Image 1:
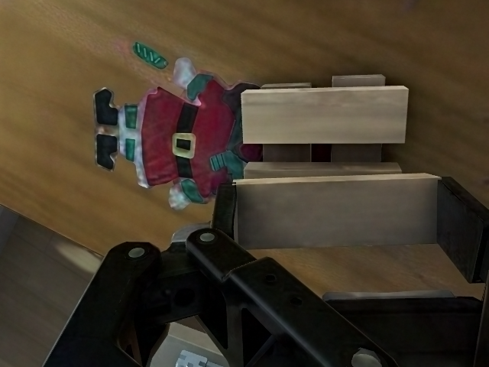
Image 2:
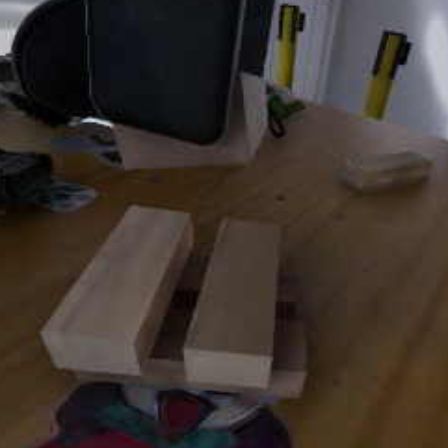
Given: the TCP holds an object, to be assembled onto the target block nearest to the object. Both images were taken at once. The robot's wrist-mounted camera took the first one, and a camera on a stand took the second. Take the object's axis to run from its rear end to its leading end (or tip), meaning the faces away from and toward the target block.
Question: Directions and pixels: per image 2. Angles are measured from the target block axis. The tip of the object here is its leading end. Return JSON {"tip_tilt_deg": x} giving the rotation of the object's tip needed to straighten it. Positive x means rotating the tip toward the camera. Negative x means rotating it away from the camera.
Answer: {"tip_tilt_deg": -12}

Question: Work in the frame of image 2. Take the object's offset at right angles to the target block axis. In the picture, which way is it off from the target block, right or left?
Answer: left

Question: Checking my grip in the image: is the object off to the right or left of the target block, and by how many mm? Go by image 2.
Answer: Left, 8.5 mm

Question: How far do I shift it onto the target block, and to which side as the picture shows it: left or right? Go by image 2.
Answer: 8.5 mm to the right

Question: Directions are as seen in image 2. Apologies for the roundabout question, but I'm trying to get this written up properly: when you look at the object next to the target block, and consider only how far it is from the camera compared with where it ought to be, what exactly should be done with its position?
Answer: Move it closer to the camera

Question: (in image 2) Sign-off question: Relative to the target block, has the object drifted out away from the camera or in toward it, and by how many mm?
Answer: Out away from the camera, 5.3 mm

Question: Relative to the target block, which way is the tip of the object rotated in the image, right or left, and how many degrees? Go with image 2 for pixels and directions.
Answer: Right, 9 degrees
